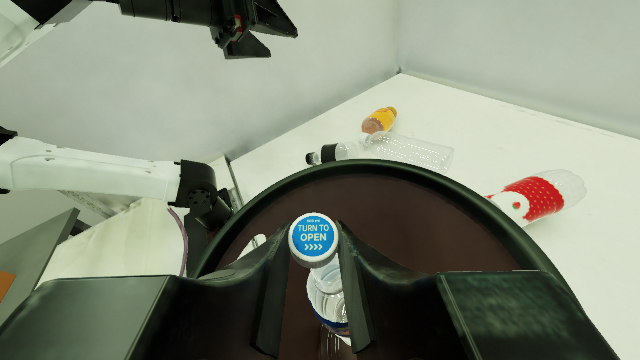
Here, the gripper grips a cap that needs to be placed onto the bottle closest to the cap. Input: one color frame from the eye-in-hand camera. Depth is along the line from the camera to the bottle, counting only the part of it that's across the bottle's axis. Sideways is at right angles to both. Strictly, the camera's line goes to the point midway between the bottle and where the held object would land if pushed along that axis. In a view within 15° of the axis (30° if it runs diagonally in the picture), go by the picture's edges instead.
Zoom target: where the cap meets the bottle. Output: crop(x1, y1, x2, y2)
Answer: crop(270, 210, 370, 310)
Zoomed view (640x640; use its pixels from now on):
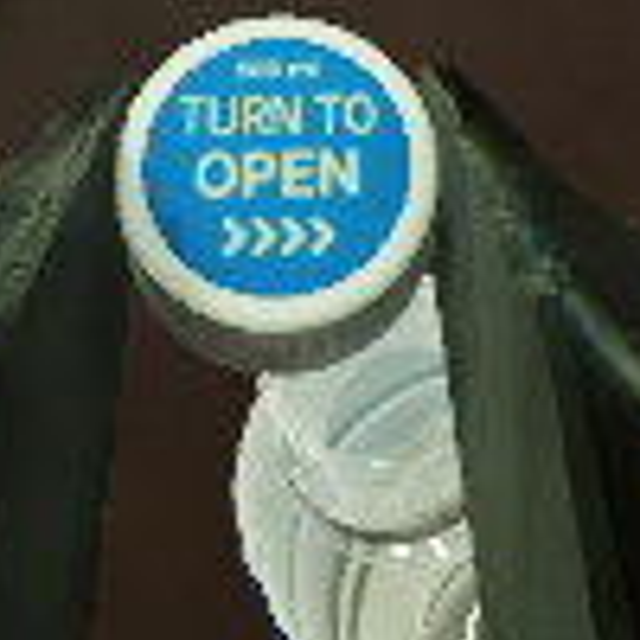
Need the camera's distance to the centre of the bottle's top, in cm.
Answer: 17.2 cm
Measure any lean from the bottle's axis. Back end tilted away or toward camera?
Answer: toward
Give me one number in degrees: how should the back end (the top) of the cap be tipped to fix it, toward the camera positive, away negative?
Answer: -15°
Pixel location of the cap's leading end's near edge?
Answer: [356, 356]
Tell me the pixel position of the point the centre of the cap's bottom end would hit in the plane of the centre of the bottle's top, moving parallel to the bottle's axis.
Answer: [356, 343]
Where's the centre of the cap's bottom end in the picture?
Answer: [280, 213]
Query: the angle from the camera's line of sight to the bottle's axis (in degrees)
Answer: 25°
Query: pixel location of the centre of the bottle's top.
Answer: [361, 355]
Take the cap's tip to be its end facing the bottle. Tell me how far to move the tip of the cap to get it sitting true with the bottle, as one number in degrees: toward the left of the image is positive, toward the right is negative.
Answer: -8°
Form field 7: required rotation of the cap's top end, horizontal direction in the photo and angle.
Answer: Left, 8°
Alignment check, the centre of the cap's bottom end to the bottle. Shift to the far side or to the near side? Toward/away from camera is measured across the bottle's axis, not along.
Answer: Near side
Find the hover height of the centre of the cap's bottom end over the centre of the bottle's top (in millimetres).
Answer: 32.7 mm
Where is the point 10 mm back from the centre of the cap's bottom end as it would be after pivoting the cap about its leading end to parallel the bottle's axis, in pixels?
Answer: [252, 165]
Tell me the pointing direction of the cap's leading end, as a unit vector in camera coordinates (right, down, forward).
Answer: [0.00, 0.57, 0.82]
